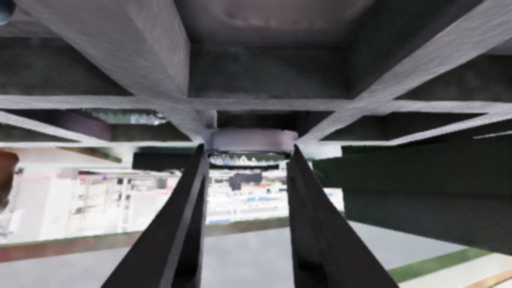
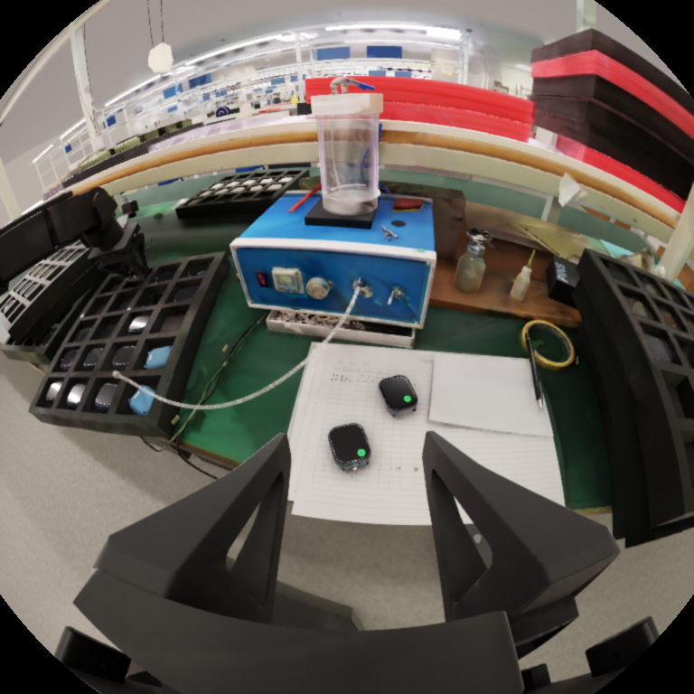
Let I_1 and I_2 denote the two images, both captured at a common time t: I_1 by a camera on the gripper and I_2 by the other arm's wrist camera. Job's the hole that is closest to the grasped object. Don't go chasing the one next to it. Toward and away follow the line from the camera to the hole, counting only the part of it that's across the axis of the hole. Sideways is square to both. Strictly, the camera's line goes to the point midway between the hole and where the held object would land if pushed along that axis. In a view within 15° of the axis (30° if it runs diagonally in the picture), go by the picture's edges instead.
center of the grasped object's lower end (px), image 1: (248, 135)
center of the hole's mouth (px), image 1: (260, 130)
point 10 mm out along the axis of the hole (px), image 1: (261, 147)
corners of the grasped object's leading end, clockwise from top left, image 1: (210, 124), (290, 126), (274, 144), (215, 143)
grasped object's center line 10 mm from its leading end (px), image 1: (248, 153)
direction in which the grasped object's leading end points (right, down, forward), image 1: [-0.02, -0.96, 0.27]
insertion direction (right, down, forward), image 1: [-0.02, -0.98, 0.20]
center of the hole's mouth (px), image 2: (137, 278)
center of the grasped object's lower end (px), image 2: (139, 276)
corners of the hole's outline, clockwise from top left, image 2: (133, 272), (154, 267), (142, 285), (121, 289)
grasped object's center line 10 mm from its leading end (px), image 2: (137, 272)
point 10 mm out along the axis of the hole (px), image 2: (135, 274)
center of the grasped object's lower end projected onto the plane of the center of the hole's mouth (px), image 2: (140, 277)
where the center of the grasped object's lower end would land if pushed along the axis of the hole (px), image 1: (248, 130)
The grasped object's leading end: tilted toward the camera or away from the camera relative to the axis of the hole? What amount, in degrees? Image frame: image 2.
away, 3.3 deg
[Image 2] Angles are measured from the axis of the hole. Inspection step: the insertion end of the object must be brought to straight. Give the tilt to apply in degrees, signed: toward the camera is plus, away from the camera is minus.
3.3°
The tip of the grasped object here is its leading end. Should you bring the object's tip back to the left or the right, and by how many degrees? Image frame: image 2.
The left, 3.0°
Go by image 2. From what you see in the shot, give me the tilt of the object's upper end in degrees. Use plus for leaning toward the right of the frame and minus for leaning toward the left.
-3.0°
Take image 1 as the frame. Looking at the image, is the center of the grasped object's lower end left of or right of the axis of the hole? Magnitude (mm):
left, 7 mm
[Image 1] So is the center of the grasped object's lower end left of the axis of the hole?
yes
